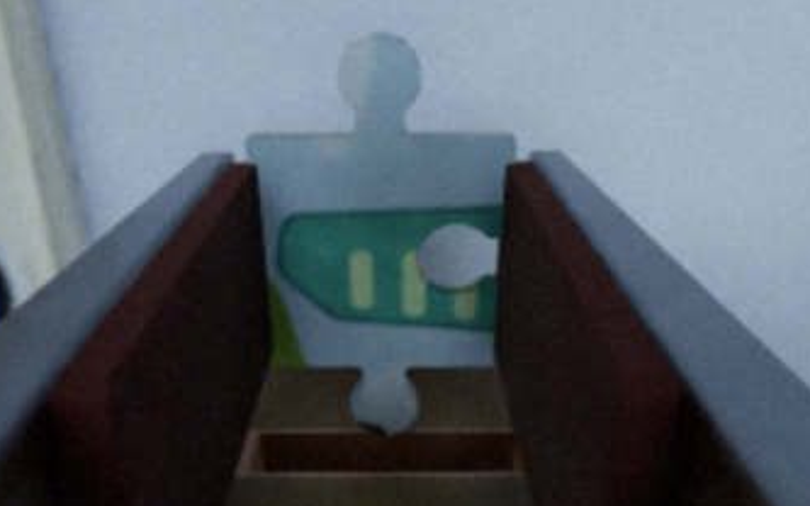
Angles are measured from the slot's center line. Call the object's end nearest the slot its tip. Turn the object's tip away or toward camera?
away
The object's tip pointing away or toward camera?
toward
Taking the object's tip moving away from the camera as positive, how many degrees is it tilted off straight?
-2°
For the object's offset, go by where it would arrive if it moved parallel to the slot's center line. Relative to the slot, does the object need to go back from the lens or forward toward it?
Forward toward the lens, 3.3 mm.
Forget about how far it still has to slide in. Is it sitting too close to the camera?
No
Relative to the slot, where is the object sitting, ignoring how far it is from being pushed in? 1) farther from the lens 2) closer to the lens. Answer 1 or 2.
1
